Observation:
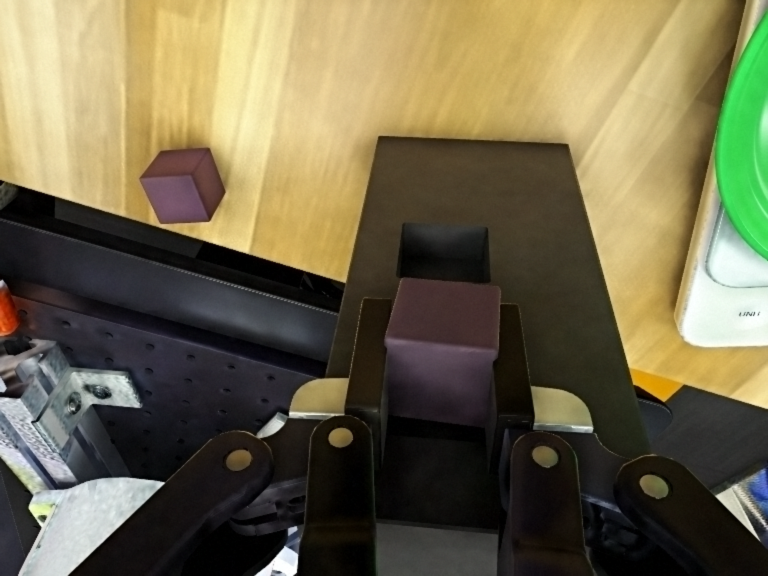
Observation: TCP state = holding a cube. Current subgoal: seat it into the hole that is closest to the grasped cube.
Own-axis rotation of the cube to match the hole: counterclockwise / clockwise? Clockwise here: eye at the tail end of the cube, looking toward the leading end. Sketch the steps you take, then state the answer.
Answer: Across its leading end, its midline runs from (392, 380) to (489, 392)
Matched to the hole, that would run from (392, 383) to (489, 389)
So it's rolled about 5° clockwise
=> counterclockwise

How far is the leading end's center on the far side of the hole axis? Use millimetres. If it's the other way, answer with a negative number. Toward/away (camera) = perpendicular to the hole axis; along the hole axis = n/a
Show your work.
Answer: Leading end at (440, 386), hole at (438, 389)
Gap along the axis ≈ 1.8 mm
Pushed straight in, it lands at (440, 390)
Its miss has a component of 1.0 px to the near side
Scale that way ≈ 3.02 px/mm
Offset = 1.0 / 3.02 = 0.3 mm
=> -0.3

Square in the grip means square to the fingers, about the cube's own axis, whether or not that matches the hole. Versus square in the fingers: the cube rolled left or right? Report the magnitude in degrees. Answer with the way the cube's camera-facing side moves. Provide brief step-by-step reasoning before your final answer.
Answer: Across its leading end, its midline runs from (392, 380) to (489, 392)
Square in the fingers, that would run from (392, 384) to (489, 388)
So it's rolled about 6° left
=> 6° left

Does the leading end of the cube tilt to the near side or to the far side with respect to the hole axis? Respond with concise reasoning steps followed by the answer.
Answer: Leading end at (440, 386)
20 mm back along its center line: (444, 327)
If it were straight, that would be at (445, 334)
The difference has a component of 7.1 px to the far side
At about 3.01 px/mm, that's 7.1 / 3.01 = 2.4 mm
Its tail end leans asin(2.4 / 20) = 7° that way, so its leading end points to the near side
=> near side

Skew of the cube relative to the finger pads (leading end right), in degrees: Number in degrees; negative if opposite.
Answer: 0

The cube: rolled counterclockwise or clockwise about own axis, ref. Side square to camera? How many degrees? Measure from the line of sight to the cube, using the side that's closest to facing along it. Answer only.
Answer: 3° clockwise

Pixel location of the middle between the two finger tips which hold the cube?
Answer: (438, 334)

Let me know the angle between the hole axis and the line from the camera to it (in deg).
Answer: 38

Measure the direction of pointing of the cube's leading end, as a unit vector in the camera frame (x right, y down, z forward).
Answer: [0.01, 0.81, 0.58]
